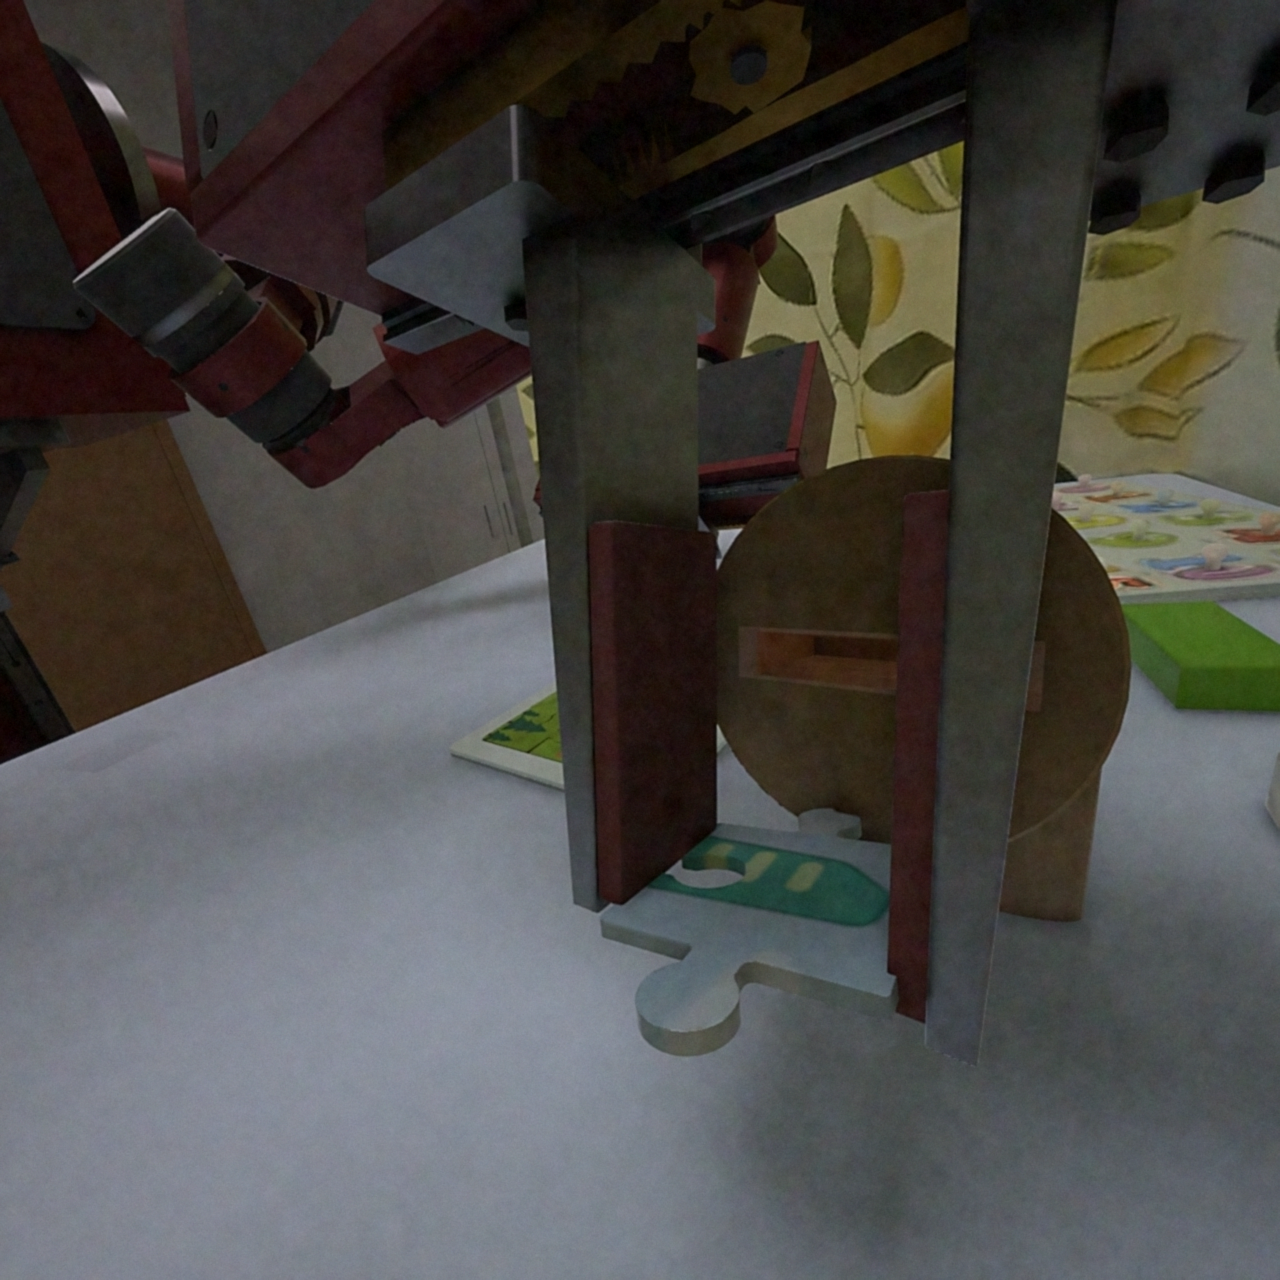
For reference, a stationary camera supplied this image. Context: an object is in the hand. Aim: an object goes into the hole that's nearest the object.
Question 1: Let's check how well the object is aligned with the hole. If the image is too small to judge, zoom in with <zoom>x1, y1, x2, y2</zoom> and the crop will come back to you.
<zoom>480, 480, 1100, 1100</zoom>
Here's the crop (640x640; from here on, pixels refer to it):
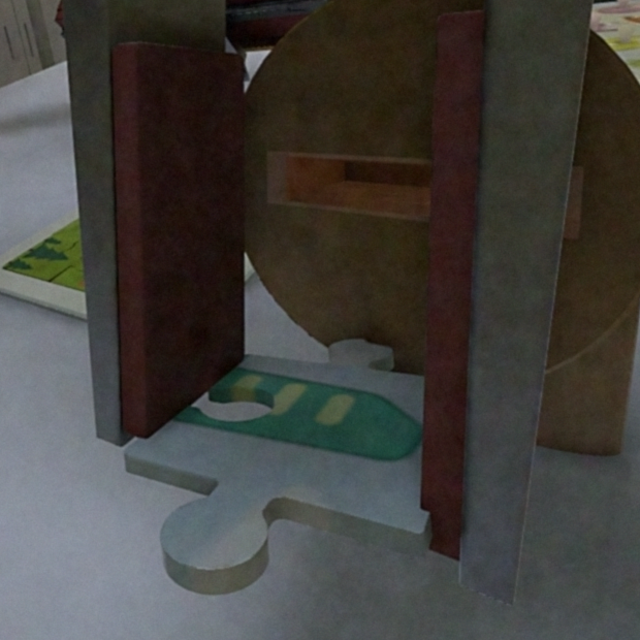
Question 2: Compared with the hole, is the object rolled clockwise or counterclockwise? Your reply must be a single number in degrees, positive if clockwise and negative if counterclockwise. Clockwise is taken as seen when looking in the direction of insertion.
-7.0
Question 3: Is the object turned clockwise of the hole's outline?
No.
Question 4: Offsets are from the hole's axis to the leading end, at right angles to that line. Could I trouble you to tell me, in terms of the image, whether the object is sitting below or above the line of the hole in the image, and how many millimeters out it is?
Below, 23.1 mm
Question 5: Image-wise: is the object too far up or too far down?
Too far down
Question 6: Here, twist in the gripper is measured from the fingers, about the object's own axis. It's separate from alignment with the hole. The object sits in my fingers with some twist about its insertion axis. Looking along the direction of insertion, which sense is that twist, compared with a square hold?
Counterclockwise
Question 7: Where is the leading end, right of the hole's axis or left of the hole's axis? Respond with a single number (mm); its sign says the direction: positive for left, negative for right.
+2.7
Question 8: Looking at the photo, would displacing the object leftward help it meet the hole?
No
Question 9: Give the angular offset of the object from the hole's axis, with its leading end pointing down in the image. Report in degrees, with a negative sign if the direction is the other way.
+2.2
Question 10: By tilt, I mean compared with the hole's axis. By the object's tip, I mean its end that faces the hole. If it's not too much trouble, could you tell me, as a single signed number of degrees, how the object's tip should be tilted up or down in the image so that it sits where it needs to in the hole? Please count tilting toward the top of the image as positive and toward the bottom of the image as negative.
+2.2°
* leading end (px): (368, 346)
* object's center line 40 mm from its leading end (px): (242, 506)
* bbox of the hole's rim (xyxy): [285, 155, 549, 229]
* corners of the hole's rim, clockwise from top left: (285, 155), (549, 170), (545, 229), (285, 201)
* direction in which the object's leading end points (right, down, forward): [0.56, -0.08, 0.82]
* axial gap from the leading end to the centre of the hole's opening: 0.4 mm
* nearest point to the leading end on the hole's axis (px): (398, 188)
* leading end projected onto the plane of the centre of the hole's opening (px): (369, 345)
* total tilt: 5.4 deg
